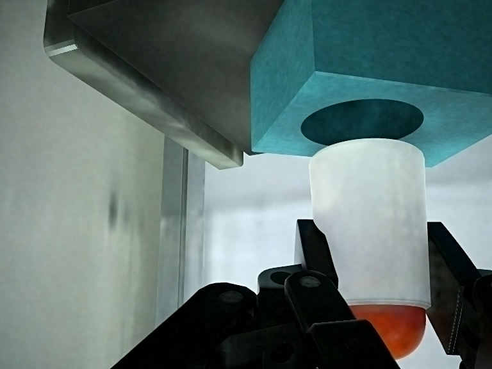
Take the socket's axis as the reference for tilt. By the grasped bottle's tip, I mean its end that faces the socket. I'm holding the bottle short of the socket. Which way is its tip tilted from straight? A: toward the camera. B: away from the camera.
B
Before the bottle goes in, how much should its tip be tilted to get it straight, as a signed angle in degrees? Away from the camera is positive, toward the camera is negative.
-2°
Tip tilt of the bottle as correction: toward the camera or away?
As correction, the tip should be tilted 2° toward the camera.
